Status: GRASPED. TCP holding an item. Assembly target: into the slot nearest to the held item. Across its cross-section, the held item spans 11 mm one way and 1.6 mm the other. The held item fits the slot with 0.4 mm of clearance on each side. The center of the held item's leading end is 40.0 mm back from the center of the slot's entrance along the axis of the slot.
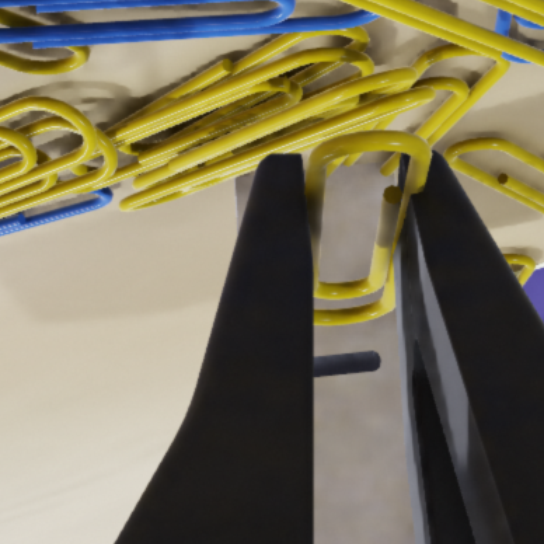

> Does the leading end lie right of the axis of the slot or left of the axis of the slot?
Right

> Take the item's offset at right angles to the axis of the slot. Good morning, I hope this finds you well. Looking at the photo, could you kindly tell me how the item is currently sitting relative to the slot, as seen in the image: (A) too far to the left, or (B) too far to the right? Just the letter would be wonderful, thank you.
B

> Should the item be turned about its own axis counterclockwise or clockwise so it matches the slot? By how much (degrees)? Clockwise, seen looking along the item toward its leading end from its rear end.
0°

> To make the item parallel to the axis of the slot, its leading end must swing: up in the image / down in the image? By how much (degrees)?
0°

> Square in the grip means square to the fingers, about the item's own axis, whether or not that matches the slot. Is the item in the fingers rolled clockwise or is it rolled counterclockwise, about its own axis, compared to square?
Counterclockwise

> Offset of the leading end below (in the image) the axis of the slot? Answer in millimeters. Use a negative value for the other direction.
4.7

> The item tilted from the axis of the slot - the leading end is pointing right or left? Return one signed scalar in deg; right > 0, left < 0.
-5

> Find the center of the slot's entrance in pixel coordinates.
[332, 365]

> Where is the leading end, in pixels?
[339, 318]

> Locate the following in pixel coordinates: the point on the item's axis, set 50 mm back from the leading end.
[360, 139]

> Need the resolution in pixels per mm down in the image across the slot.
8.4

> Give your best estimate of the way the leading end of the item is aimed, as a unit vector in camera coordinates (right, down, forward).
[-0.03, 0.48, 0.88]

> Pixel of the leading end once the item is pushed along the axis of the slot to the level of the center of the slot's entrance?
[356, 404]
